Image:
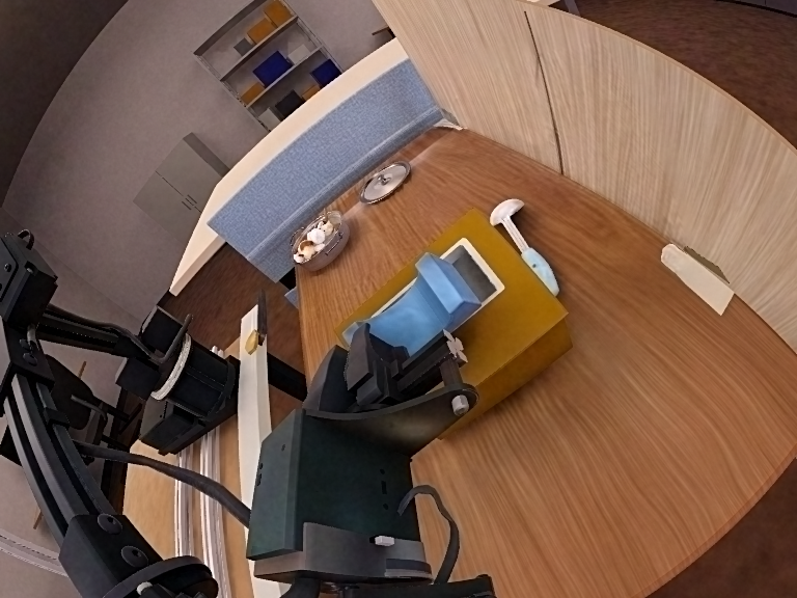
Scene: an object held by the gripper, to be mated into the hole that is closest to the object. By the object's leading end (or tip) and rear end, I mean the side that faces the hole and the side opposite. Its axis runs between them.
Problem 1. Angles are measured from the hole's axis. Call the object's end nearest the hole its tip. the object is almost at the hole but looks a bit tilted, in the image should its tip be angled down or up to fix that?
its tip should be angled down.
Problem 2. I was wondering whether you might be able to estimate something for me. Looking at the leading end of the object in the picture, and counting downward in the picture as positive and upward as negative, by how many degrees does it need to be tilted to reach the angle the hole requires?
+5°
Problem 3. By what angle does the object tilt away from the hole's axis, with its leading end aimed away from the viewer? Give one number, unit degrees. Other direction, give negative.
-5
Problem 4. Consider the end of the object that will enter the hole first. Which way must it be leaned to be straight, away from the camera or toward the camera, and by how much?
Away from the camera, 5°
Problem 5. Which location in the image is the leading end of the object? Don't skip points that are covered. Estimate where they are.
(424, 320)
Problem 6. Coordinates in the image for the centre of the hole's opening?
(434, 303)
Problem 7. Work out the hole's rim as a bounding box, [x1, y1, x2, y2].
[375, 243, 499, 362]
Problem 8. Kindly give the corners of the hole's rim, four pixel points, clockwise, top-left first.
(375, 317), (461, 243), (499, 288), (408, 362)
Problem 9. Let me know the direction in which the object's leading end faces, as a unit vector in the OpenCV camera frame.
[0.44, 0.07, 0.89]
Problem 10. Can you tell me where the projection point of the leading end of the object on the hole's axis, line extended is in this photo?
(429, 301)
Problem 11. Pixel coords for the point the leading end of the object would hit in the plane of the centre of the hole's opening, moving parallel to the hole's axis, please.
(430, 322)
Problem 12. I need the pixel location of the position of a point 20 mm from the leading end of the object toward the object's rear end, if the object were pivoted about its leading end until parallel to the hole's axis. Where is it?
(412, 318)
